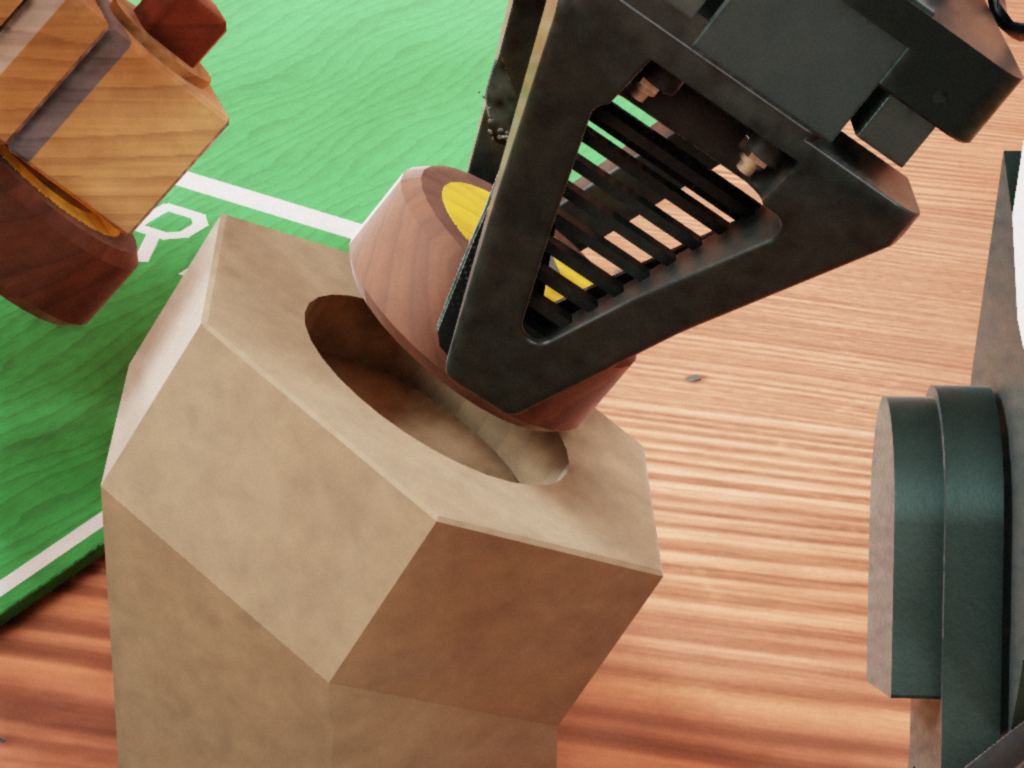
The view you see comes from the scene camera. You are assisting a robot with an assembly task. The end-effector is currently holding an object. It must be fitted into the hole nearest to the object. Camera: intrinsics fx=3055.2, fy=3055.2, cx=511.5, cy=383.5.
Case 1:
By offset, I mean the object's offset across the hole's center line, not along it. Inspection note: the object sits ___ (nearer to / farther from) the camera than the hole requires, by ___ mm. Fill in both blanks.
Farther from, 17.6 mm
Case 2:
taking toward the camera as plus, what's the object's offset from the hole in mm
-17.6 mm
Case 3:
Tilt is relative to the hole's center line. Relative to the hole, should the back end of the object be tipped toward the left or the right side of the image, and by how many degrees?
Toward the left side, 6.0 degrees
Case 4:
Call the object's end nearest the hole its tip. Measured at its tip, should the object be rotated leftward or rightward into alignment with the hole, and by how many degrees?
Rightward, 6.0°
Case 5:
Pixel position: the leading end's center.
(459, 339)
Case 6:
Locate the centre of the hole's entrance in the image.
(438, 387)
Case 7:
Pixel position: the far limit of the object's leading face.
(483, 303)
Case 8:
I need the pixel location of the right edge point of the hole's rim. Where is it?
(567, 472)
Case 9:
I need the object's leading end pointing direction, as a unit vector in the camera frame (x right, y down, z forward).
[-0.61, 0.73, 0.32]
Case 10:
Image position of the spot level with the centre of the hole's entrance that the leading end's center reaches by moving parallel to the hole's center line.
(449, 354)
